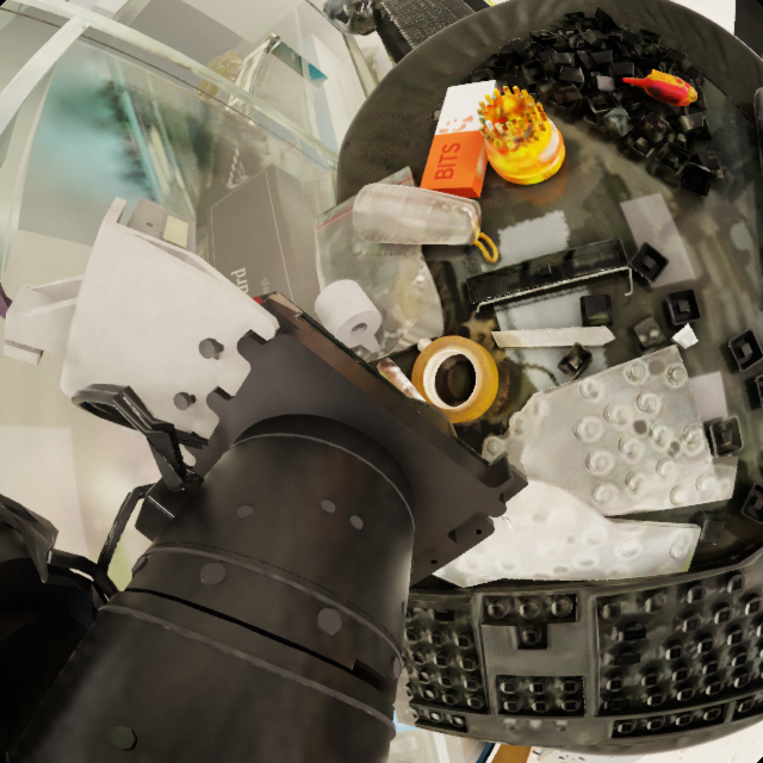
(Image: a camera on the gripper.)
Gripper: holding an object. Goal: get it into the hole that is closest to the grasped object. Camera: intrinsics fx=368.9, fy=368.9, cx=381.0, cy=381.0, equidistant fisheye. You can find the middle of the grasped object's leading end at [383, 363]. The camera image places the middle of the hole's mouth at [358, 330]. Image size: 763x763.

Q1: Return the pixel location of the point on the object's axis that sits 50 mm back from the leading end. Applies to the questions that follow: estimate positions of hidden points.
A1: [434, 428]

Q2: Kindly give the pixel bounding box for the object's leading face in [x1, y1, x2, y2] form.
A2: [376, 357, 389, 368]

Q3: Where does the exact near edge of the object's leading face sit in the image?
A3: [381, 360]

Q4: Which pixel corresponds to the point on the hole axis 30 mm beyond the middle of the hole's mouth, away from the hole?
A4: [383, 367]

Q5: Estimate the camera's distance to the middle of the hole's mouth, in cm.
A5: 22.3 cm

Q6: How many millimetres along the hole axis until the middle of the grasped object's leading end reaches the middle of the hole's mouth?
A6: 24.2 mm

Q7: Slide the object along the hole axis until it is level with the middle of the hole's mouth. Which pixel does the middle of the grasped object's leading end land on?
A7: [363, 334]

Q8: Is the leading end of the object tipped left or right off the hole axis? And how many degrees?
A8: Left, 3.8°

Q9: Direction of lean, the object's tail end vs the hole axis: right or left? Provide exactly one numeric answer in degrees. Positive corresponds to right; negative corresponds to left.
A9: 3.8

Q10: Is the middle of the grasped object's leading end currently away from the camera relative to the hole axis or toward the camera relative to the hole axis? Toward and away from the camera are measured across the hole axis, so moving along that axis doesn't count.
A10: Away

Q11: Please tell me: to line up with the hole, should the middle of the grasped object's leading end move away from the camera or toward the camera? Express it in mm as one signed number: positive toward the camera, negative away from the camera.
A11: 7.4
